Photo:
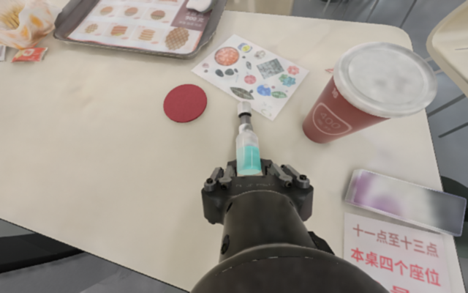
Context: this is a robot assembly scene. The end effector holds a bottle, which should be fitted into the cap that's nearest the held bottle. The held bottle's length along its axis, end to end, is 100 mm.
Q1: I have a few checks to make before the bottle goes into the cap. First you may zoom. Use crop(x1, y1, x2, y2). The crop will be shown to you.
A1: crop(190, 90, 290, 190)
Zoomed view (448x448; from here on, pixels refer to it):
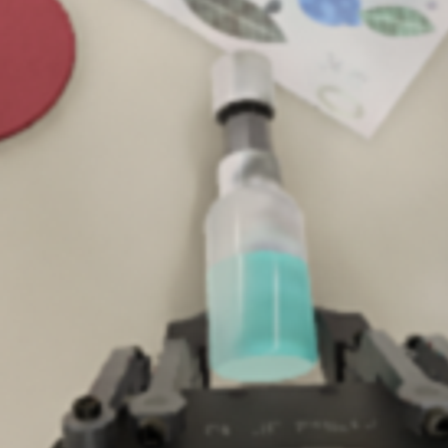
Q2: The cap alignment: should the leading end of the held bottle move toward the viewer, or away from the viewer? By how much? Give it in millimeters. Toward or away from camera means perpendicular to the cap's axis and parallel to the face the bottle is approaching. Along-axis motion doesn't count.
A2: Hard to tell from this view: somewhere between 12.0 mm toward and 1.0 mm toward. A closer look or another angle would help.
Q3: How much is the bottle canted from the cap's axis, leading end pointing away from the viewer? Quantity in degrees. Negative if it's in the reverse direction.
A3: 9
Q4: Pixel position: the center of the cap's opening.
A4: (245, 115)
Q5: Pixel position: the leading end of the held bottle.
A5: (246, 127)
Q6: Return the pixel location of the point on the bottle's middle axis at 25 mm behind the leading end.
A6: (250, 180)
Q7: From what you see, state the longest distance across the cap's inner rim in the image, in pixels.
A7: 53
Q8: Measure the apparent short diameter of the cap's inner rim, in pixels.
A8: 27
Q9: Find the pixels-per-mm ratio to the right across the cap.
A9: 2.5
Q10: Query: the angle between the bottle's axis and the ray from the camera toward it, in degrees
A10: 53
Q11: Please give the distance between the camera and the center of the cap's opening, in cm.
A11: 25.6 cm
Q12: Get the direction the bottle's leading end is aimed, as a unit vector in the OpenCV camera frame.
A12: [-0.02, -0.90, 0.44]
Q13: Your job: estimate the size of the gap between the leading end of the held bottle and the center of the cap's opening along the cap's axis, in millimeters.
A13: 3.8
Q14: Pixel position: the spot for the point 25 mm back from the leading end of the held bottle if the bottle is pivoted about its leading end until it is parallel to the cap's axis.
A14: (250, 184)
